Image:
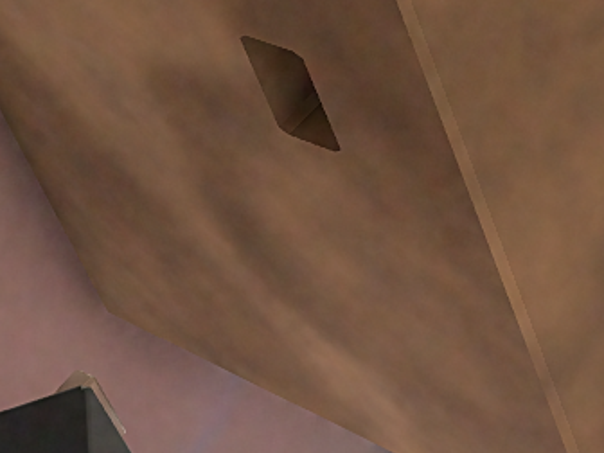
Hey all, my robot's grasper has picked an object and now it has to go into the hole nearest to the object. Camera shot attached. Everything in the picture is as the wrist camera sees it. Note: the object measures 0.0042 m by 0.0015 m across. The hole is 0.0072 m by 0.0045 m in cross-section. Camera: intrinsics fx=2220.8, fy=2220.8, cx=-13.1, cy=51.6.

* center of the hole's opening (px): (290, 94)
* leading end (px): (102, 399)
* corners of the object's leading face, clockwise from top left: (75, 365), (96, 375), (129, 433), (108, 423)
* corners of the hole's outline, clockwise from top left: (237, 32), (300, 53), (343, 155), (280, 131)
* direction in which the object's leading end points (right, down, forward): [0.66, -0.64, 0.38]
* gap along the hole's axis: 18.9 mm
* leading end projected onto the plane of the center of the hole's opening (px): (346, 142)
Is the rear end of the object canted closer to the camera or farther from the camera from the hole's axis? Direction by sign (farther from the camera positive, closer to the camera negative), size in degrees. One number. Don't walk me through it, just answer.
-1
